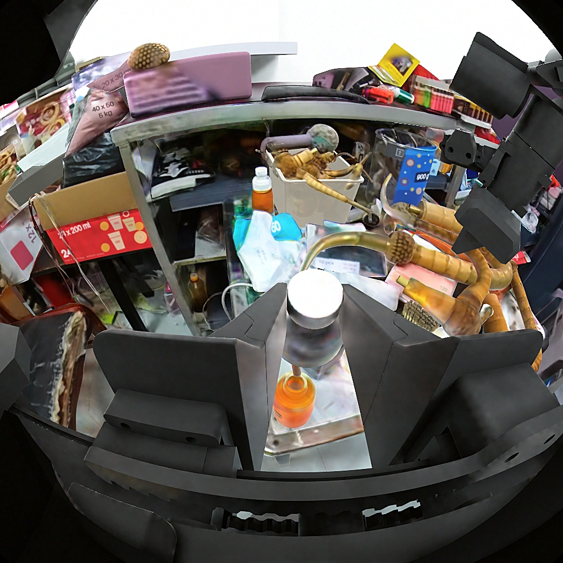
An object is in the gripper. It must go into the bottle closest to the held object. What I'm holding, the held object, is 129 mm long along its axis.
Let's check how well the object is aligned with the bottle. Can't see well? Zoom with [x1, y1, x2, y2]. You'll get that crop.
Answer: [260, 330, 360, 430]
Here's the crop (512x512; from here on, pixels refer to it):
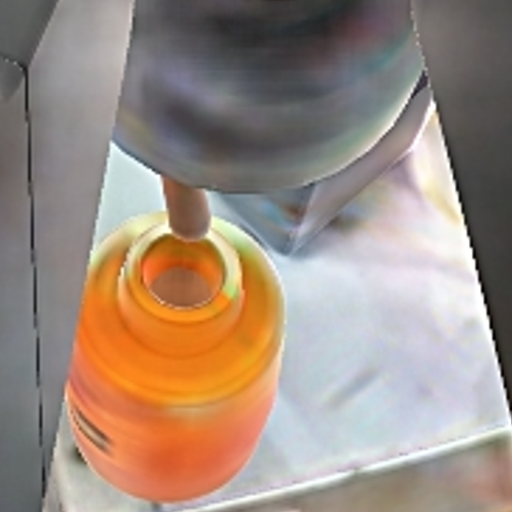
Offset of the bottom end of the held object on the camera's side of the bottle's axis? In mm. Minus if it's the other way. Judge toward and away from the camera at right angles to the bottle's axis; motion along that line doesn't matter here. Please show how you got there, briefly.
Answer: Leading end at (189, 223), bottle at (183, 269)
Gap along the axis ≈ 27.2 mm
Pushed straight in, it lands at (182, 282)
Its miss has a component of 13.4 px nearer to the camera
Scale that way ≈ 5.16 px/mm
Offset = 13.4 / 5.16 = 2.6 mm
=> +2.6
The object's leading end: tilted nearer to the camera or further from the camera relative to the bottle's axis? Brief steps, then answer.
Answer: If it were straight, the object would be seen about 23° from end-on
It's seen about 15° from end-on
Its rear end leans 23 - 15 = 8° nearer to the camera, so its leading end points further from the camera
=> Further
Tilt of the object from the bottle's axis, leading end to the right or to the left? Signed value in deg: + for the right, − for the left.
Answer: -1
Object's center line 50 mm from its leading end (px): (207, 125)
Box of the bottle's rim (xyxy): [142, 232, 224, 307]
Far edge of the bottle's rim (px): (187, 232)
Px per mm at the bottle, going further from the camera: 5.1
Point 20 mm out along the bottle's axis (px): (188, 225)
